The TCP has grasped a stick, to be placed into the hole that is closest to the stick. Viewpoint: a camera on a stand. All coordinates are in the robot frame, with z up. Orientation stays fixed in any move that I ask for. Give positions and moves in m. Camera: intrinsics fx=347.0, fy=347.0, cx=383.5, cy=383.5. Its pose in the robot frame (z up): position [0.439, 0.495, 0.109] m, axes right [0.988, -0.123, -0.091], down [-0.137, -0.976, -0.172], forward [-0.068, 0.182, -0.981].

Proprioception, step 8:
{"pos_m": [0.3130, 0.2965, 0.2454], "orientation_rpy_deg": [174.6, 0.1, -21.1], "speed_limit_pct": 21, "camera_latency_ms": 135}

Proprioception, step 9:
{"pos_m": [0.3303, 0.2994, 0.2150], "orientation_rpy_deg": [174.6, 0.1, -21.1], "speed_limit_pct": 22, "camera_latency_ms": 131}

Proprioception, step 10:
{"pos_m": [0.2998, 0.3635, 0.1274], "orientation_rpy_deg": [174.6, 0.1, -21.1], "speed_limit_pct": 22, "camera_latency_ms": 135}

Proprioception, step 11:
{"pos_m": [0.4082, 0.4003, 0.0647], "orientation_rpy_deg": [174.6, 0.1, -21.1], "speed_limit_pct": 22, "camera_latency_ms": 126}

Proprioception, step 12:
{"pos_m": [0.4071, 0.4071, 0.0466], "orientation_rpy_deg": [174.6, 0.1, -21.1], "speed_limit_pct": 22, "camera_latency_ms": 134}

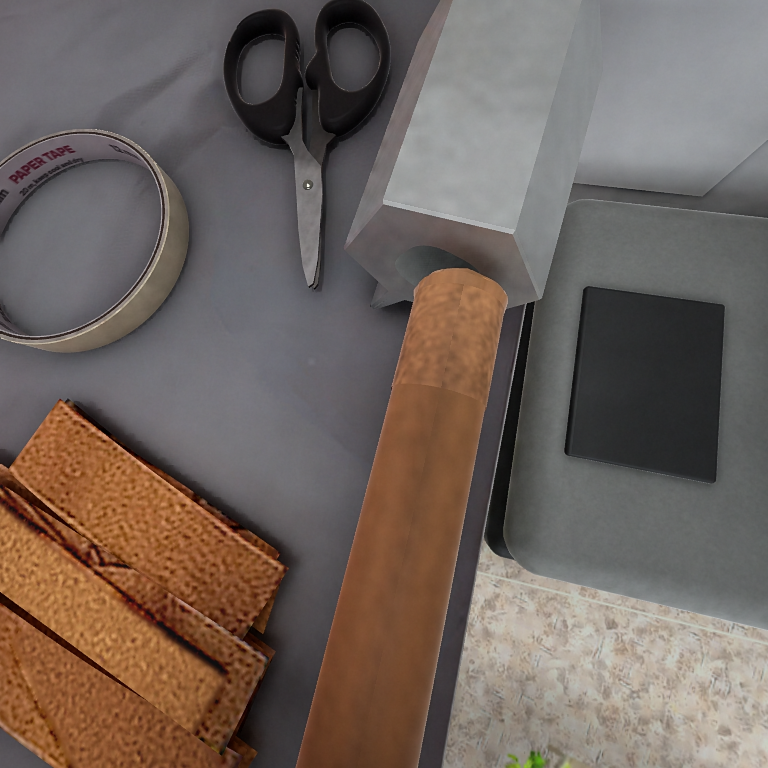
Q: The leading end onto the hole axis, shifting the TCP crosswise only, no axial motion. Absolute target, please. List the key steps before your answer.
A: Now at [0.4071, 0.4071, 0.0466]
Move by [-0.0055, 0.0026, -0.0064]
x: 0.4071 - 0.0055 = 0.4016
y: 0.4071 + 0.0026 = 0.4097
z: 0.0466 - 0.0064 = 0.0402
=> [0.4016, 0.4097, 0.0402]
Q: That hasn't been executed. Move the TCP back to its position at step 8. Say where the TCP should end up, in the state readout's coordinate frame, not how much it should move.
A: [0.3130, 0.2965, 0.2454]
